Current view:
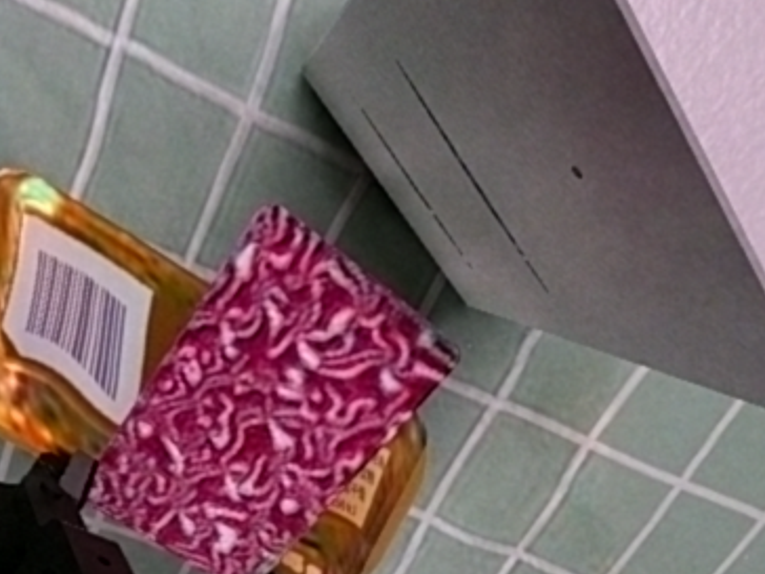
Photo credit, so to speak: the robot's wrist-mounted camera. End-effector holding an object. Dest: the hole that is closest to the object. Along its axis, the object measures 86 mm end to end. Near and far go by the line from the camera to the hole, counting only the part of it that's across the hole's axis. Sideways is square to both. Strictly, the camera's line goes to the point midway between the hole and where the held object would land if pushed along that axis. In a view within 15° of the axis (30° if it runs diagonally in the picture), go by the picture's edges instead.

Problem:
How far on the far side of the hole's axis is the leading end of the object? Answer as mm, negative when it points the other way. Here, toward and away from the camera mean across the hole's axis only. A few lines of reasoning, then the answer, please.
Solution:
Leading end at (372, 277), hole at (474, 183)
Gap along the axis ≈ 25.7 mm
Pushed straight in, it lands at (473, 186)
Its miss has a component of 3.0 px further from the camera
Scale that way ≈ 1.6 px/mm
Offset = 3.0 / 1.6 = 1.9 mm
=> 1.9
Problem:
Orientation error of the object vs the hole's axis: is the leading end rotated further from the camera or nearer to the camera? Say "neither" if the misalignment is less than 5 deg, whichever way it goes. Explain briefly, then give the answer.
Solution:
If it were straight, the object would be seen about 83° from end-on
It's seen about 93° from end-on
Its tail end leans 93 - 83 = 10° further from the camera, so its leading end points nearer to the camera
=> nearer
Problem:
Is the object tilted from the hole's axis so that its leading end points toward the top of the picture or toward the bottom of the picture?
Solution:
up
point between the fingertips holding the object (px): (166, 547)
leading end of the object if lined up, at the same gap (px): (372, 275)
